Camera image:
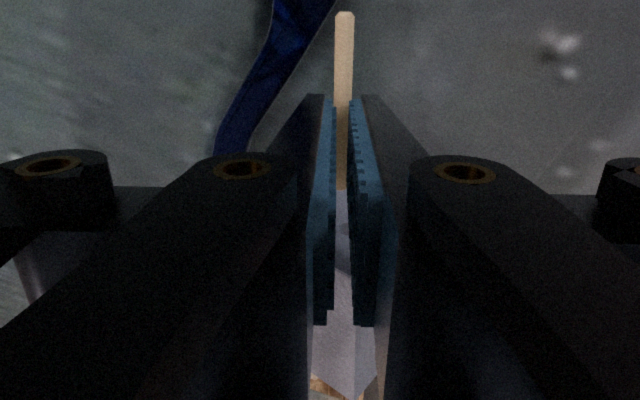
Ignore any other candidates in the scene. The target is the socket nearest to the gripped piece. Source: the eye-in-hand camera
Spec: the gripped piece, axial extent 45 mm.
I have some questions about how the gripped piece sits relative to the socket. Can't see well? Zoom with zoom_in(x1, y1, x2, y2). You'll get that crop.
zoom_in(210, 40, 420, 250)
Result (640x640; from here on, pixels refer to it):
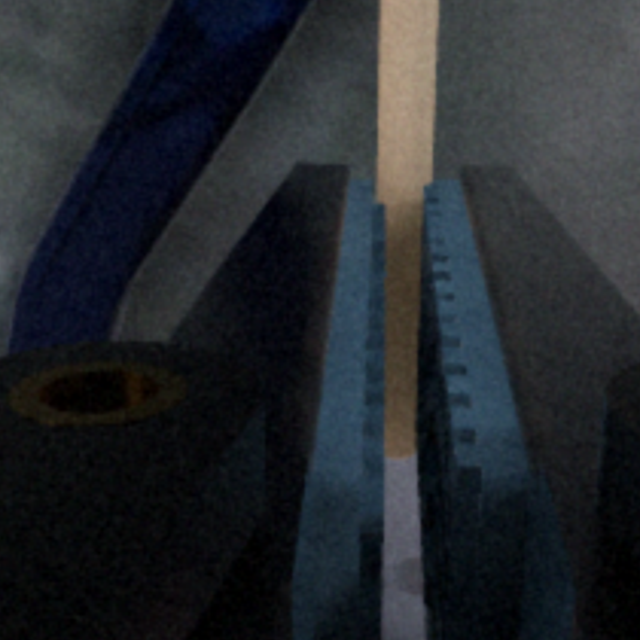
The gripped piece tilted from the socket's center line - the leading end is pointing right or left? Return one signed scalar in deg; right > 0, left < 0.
-1
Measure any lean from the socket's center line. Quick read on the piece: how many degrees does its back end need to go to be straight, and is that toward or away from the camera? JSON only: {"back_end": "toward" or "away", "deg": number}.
{"back_end": "toward", "deg": 5}
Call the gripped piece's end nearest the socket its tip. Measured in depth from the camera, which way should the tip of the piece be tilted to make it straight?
Away from the camera
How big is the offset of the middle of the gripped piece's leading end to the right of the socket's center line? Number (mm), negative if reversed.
-2.7
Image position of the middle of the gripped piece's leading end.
(397, 453)
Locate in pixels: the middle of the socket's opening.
(425, 575)
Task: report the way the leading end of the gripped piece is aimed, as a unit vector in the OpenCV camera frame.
[0.00, 0.90, 0.44]
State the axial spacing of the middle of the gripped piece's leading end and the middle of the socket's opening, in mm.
13.6
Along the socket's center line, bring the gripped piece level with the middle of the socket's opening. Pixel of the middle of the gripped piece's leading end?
(397, 576)
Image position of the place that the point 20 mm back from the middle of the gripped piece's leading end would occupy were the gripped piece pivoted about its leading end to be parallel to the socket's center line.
(397, 242)
